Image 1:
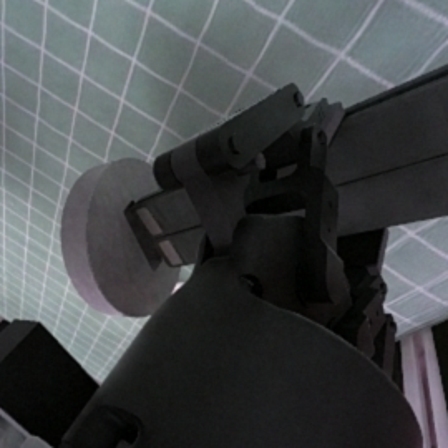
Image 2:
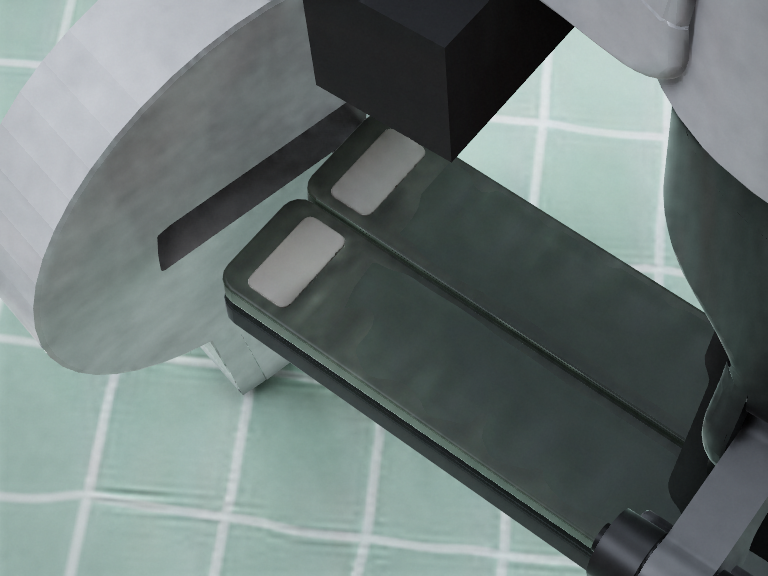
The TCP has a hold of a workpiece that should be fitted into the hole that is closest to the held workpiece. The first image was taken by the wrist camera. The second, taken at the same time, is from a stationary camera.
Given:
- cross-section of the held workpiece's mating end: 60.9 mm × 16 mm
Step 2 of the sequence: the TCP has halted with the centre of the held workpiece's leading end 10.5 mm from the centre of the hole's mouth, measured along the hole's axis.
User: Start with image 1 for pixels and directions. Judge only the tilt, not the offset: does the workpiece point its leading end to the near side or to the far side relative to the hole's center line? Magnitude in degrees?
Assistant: 9° to the far side

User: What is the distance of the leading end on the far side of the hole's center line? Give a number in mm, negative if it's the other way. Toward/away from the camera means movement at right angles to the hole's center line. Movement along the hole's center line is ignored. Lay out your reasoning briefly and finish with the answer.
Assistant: Image 1: leading end at [153, 234], hole at [144, 237]
Image 2: leading end at [298, 206], hole at [264, 179]
Let g be the gap along the axis, d the offset away from image 1's camera, and s the offset downward in image 1
s ≈ -1.6 mm
In image 1 it looks 8.1 mm out along the axis: 0.8 g + 0.6 d = 8.1
In image 2 it looks 1.4 mm across the axis (right is positive): -0.79 d - 0.61 s = 1.4
Solving: g = 10.5 mm, d = -0.5 mm
So: -0.5

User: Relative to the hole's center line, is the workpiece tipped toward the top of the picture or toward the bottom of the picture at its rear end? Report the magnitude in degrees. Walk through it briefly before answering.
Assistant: Leading end at [153, 234]
50 mm back along its center line: [204, 219]
If it were straight, that would be at [211, 229]
The difference has a component of 10.7 px toward the top of the picture
At about 1.43 px/mm, that's 10.7 / 1.43 = 7.5 mm
Its rear end leans asin(7.5 / 50) = 9° that way, so its leading end points toward the bottom of the picture
So: 9° up
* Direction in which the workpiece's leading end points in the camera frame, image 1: [-0.69, 0.18, 0.70]
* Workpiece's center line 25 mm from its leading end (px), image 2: [383, 262]
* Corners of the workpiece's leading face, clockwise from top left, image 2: [373, 108], [373, 144], [221, 307], [216, 274]
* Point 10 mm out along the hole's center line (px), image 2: [291, 208]
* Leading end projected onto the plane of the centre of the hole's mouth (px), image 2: [270, 176]
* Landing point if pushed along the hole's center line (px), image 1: [143, 235]

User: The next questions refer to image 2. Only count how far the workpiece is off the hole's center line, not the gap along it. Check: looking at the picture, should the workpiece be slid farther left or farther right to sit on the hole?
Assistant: Farther left

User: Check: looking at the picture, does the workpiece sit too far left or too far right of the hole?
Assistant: Too far right
